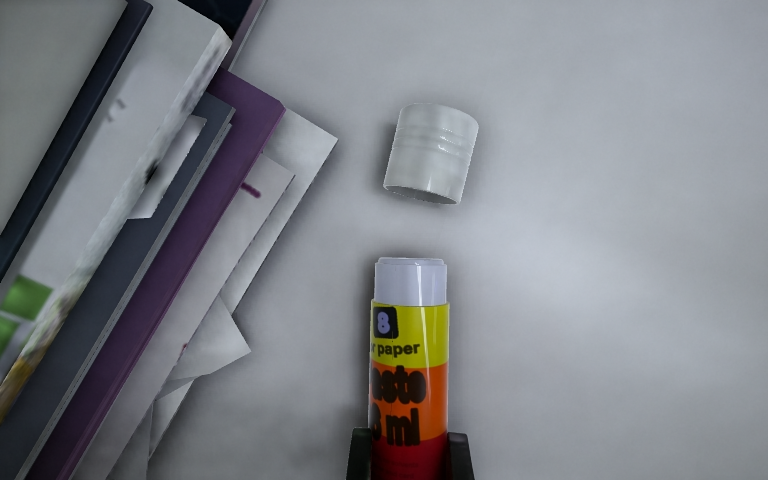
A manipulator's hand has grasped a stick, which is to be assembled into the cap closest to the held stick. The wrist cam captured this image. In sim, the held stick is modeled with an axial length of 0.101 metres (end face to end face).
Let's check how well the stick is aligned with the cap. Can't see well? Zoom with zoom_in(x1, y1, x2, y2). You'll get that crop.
zoom_in(110, 10, 580, 480)
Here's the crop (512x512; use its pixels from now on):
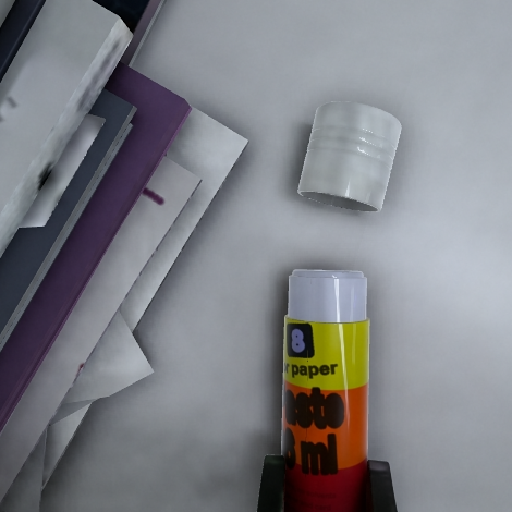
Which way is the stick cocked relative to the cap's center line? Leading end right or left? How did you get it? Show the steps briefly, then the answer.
Leading end at [327, 270]
50 mm back along its center line: [324, 417]
If it were straight, that would be at [294, 409]
The difference has a component of 31.3 px right
At about 2.92 px/mm, that's 31.3 / 2.92 = 10.7 mm
Its tail end leans asin(10.7 / 50) = 12° that way, so its leading end points left
Answer: Left
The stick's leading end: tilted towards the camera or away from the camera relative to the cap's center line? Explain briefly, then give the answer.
If it were straight, the stick would be seen about 93° from end-on
It's seen about 91° from end-on
Its tail end leans 93 - 91 = 2° towards the camera, so its leading end points away from the camera
Answer: Away
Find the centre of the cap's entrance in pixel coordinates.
[338, 202]
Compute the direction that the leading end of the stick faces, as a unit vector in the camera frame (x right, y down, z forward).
[0.02, -1.00, 0.04]
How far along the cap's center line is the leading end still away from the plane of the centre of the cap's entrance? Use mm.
23.6 mm
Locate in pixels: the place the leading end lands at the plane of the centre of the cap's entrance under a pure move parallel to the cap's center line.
[343, 204]
